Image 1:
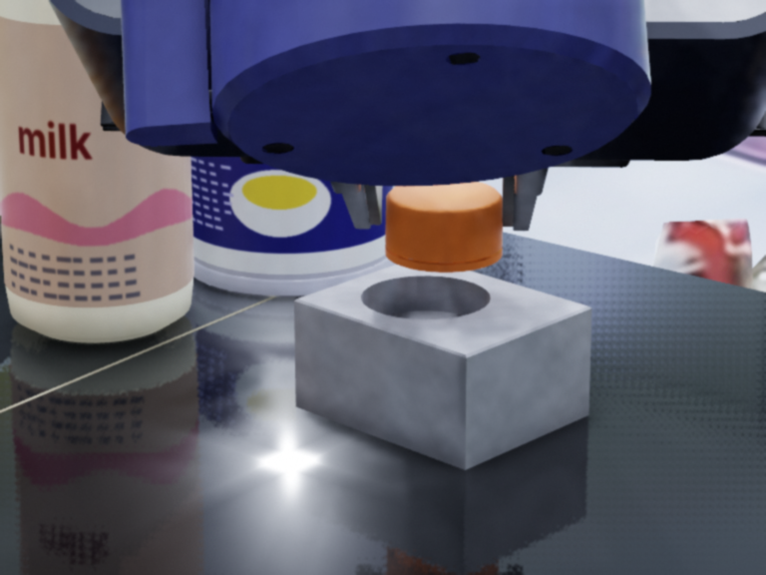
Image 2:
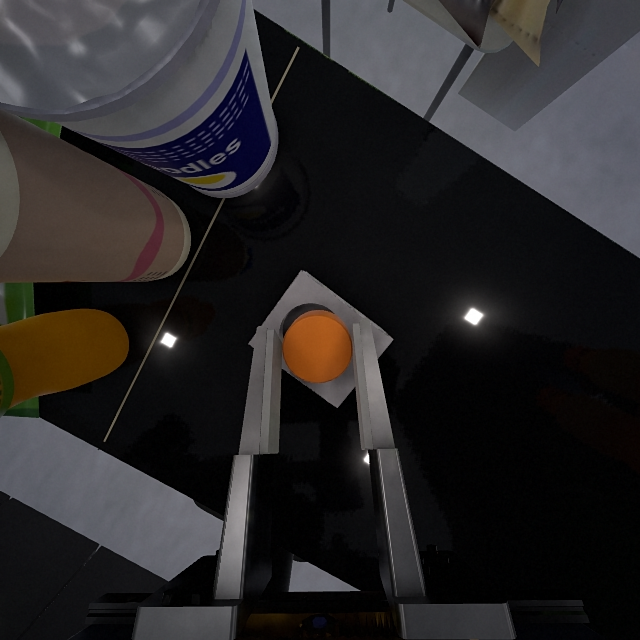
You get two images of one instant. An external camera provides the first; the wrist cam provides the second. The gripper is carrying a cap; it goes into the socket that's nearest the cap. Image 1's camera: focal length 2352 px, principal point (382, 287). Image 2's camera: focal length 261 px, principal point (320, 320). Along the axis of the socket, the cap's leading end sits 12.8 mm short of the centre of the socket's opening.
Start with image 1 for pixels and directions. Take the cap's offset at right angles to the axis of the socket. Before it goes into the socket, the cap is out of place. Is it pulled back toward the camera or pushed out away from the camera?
Pulled back
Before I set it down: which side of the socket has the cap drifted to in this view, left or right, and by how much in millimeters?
Right, 5 millimeters
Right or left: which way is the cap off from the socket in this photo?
It's off to the right.
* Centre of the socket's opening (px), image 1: (425, 297)
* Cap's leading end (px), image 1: (443, 254)
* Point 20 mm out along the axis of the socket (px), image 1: (426, 228)
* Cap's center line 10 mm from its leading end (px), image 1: (444, 220)
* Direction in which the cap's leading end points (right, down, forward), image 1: [0.00, 0.94, 0.33]
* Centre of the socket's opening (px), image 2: (310, 335)
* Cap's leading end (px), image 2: (318, 341)
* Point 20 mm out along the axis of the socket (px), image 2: (307, 343)
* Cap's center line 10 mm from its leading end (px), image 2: (317, 345)
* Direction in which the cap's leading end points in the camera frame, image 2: [0.04, -0.15, 0.99]
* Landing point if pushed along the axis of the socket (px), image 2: (319, 335)
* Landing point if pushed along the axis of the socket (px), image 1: (443, 298)
